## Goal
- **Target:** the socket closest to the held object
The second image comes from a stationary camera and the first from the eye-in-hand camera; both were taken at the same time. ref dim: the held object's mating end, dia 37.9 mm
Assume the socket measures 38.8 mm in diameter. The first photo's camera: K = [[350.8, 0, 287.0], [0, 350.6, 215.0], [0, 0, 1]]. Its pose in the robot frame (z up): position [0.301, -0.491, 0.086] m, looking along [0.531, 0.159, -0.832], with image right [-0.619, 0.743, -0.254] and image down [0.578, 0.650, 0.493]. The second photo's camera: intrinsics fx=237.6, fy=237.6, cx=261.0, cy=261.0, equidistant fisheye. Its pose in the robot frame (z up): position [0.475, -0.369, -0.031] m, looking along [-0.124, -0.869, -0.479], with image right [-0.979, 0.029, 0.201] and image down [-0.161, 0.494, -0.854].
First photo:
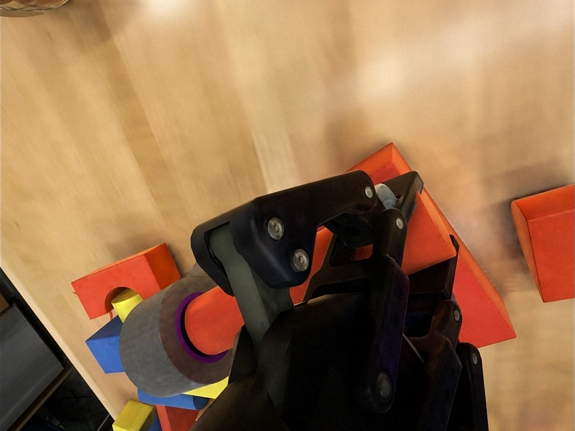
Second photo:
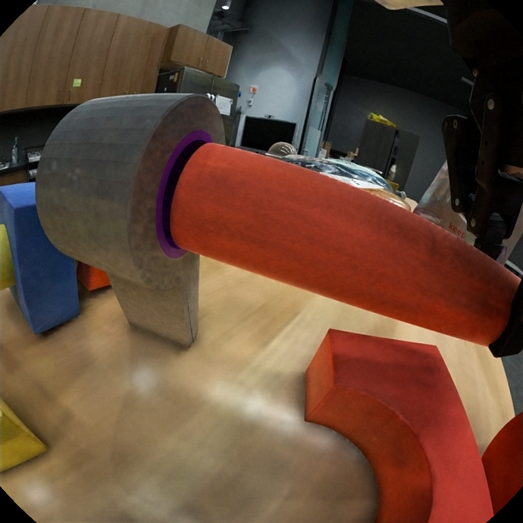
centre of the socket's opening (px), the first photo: (206, 325)
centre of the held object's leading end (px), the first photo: (208, 324)
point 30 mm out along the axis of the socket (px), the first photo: (238, 311)
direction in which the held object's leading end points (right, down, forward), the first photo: [-0.78, 0.45, 0.43]
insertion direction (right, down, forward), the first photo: [-0.75, 0.44, 0.49]
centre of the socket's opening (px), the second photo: (191, 195)
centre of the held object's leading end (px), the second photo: (198, 195)
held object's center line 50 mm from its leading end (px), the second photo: (340, 241)
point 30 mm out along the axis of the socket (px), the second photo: (277, 214)
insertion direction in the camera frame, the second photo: [-0.97, -0.26, 0.05]
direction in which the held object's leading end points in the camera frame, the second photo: [-0.95, -0.32, 0.04]
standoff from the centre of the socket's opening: 2.3 mm
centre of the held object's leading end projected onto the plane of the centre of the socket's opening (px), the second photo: (192, 194)
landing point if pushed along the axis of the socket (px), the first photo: (205, 325)
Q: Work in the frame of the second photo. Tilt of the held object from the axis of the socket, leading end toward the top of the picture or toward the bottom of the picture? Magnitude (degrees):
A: up, 4°
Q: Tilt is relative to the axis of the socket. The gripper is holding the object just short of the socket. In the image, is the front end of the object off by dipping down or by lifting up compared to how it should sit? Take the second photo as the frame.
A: up
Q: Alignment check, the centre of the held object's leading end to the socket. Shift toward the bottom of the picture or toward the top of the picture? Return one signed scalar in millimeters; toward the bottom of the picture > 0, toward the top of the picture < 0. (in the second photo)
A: 0.2
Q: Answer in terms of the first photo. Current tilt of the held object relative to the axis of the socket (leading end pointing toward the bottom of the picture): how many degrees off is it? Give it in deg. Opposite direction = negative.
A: 1
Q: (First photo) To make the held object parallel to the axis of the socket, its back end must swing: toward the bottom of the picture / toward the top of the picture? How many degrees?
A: down, 1°
